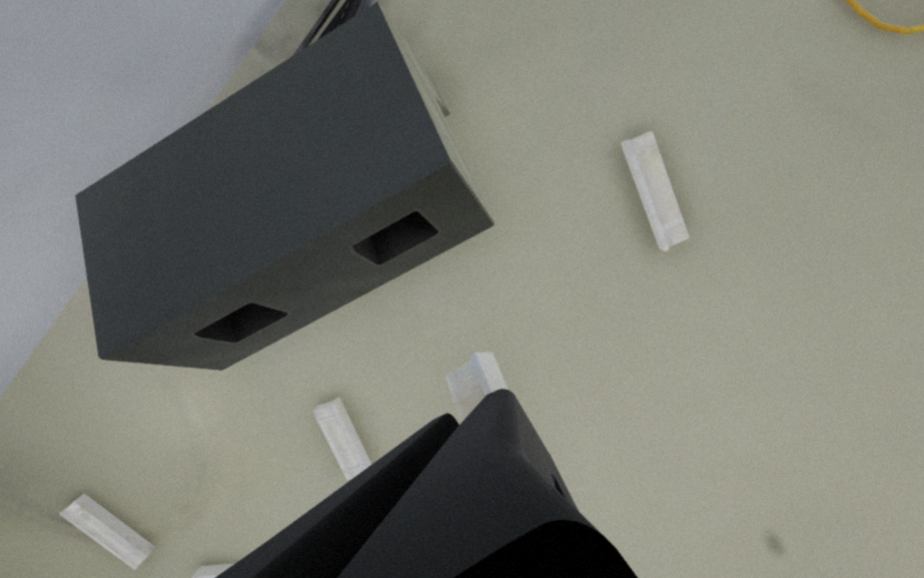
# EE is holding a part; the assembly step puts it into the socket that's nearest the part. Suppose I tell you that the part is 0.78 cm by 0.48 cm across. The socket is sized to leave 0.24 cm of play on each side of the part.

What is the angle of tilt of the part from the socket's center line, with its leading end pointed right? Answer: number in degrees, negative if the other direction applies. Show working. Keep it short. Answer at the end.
Leading end at (466, 362)
10 mm back along its center line: (490, 421)
If it were straight, that would be at (491, 421)
The difference has a component of 1.0 px left
At about 6.57 px/mm, that's 1.0 / 6.57 = 0.2 mm
Its back end leans asin(0.2 / 10) = 1° that way, so its leading end points right
Answer: 1
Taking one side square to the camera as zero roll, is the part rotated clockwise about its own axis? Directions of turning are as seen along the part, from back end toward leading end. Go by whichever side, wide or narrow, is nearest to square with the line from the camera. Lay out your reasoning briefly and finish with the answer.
Across its leading end, its midline runs from (450, 372) to (484, 351)
Square to the camera, that would run from (444, 371) to (489, 353)
So it's rolled about 35° counterclockwise
Answer: no
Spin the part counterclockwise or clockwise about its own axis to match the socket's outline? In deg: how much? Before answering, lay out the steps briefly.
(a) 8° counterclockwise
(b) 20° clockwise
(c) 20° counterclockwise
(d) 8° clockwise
Across its leading end, its midline runs from (450, 372) to (484, 351)
Matched to the socket, that would run from (445, 372) to (488, 352)
So it's rolled about 20° counterclockwise
Answer: b
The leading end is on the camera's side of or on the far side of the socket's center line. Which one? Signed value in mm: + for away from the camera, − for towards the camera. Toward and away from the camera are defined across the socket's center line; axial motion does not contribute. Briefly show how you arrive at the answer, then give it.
Leading end at (466, 362), socket at (396, 240)
Gap along the axis ≈ 22.8 mm
Pushed straight in, it lands at (418, 243)
Its miss has a component of 11.3 px away from the camera
Scale that way ≈ 2.91 px/mm
Offset = 11.3 / 2.91 = 3.9 mm
Answer: 3.9
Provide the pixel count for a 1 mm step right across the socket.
6.1
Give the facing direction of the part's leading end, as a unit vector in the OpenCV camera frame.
[-0.38, -0.87, 0.33]
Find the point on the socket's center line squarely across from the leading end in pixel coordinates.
(445, 365)
